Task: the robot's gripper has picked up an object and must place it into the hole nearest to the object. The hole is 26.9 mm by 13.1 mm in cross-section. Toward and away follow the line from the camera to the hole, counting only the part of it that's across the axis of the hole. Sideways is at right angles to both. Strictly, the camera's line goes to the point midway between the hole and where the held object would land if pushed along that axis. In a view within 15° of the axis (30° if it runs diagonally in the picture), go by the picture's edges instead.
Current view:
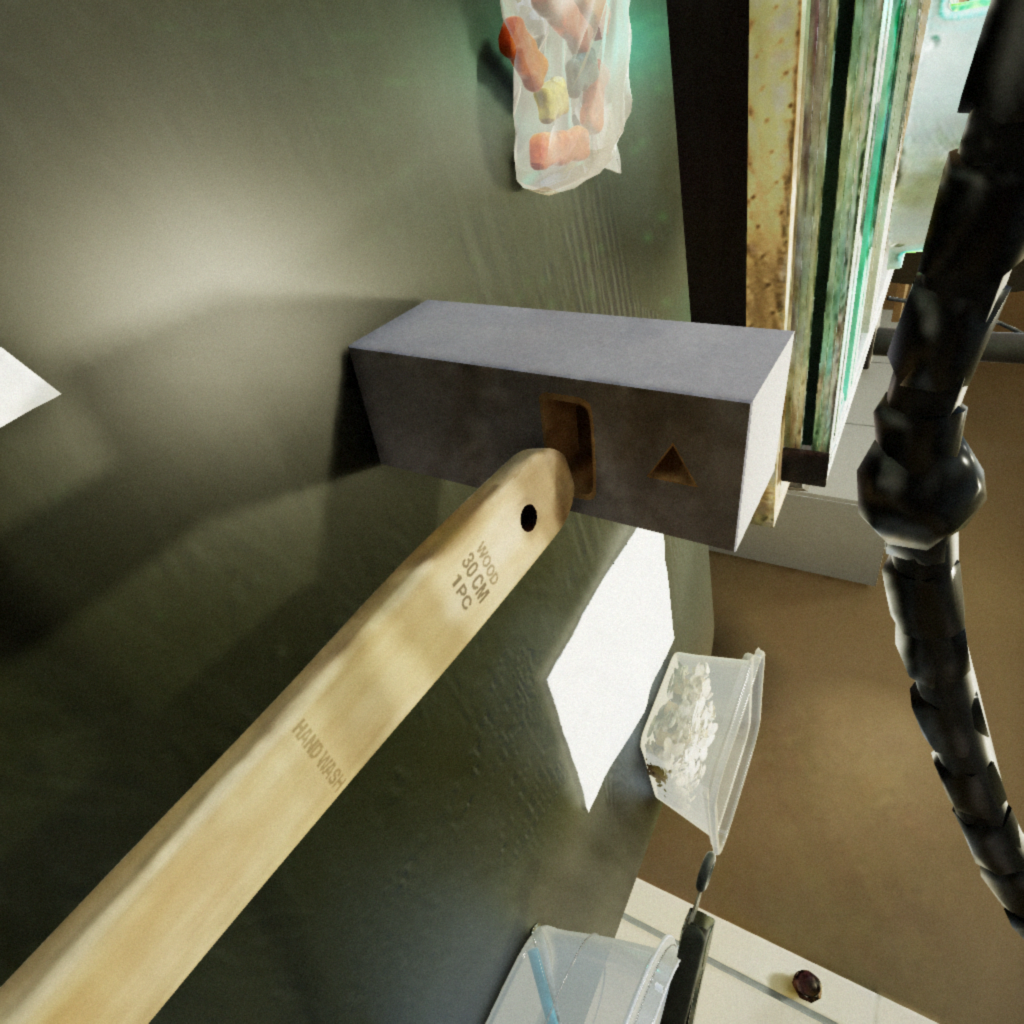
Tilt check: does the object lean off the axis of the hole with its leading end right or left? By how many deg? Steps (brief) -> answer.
Leading end at [559, 468]
50 mm back along its center line: [448, 597]
If it were straight, that would be at [446, 594]
The difference has a component of 3.4 px right
At about 4.88 px/mm, that's 3.4 / 4.88 = 0.7 mm
Its tail end leans asin(0.7 / 50) = 1° that way, so its leading end points left
So: left, 1°
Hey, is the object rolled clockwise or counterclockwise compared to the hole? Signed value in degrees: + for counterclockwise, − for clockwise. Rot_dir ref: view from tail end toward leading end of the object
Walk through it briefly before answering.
Across its leading end, its midline runs from [553, 449] to [565, 486]
Matched to the hole, that would run from [557, 450] to [561, 486]
So it's rolled about 13° counterclockwise
So: 13
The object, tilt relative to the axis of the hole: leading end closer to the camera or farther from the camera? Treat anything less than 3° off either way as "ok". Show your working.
If it were straight, the object would be seen about 43° from end-on
It's seen about 44° from end-on
Its tail end leans 44 - 43 = 1° farther from the camera, so its leading end points closer to the camera
So: ok
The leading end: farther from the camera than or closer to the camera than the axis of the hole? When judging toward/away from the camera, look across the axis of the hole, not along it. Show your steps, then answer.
Leading end at [559, 468], hole at [568, 448]
Gap along the axis ≈ 5.1 mm
Pushed straight in, it lands at [568, 458]
Its miss has a component of 7.7 px farther from the camera
Scale that way ≈ 2.89 px/mm
Offset = 7.7 / 2.89 = 2.7 mm
So: farther
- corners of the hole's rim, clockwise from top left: [541, 397], [589, 405], [594, 496], [550, 486]
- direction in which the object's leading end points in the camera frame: [0.50, -0.57, 0.65]
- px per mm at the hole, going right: 3.9
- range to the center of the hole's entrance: 16.7 cm
